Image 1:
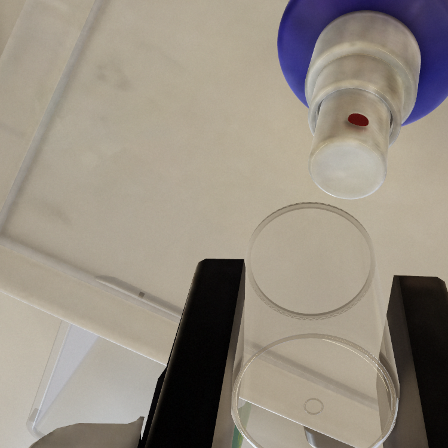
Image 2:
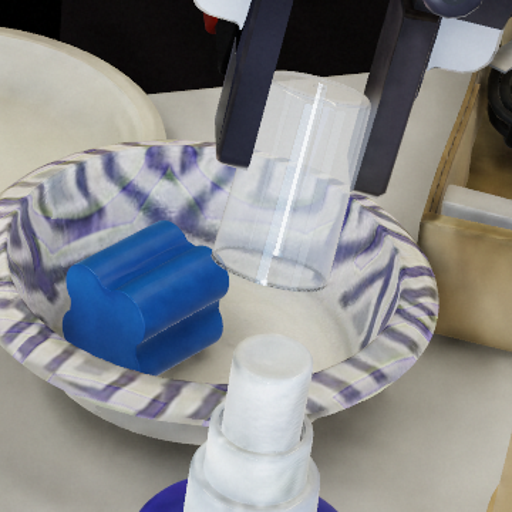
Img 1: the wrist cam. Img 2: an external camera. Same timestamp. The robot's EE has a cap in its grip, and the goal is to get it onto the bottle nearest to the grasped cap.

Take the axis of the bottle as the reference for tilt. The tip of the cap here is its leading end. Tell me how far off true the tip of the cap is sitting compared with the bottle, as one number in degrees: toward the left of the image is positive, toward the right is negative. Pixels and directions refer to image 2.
7°

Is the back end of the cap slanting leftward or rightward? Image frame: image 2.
It slants rightward.

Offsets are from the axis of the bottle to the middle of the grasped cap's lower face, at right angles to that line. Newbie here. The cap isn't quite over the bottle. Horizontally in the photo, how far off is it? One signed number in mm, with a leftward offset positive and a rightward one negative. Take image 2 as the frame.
+3.1 mm

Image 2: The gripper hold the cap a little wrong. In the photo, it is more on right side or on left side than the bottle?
Left side

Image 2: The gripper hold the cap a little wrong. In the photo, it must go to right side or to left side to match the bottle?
Right side

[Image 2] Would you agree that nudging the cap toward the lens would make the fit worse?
Yes

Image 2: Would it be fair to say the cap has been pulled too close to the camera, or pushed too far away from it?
pulled

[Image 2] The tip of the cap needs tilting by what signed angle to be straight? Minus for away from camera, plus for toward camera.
-19°
